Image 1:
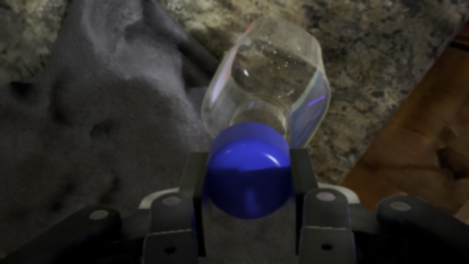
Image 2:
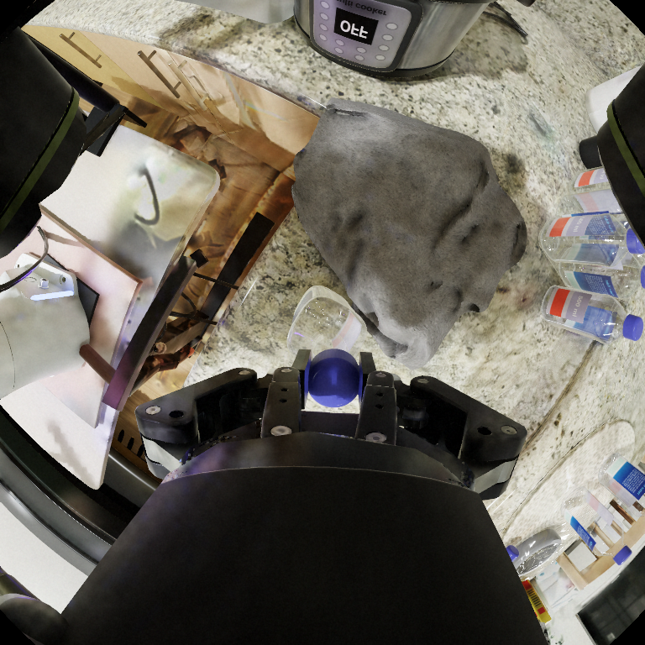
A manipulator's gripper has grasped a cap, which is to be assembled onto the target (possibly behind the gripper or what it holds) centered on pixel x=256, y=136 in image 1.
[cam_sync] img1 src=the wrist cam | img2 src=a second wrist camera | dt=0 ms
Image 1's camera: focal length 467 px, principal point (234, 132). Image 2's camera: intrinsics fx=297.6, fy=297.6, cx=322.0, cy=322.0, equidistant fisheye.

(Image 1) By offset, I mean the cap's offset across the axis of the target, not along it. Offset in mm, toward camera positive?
2 mm

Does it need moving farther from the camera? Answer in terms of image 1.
Yes.

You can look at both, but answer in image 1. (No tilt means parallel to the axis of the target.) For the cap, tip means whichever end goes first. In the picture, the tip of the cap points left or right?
left
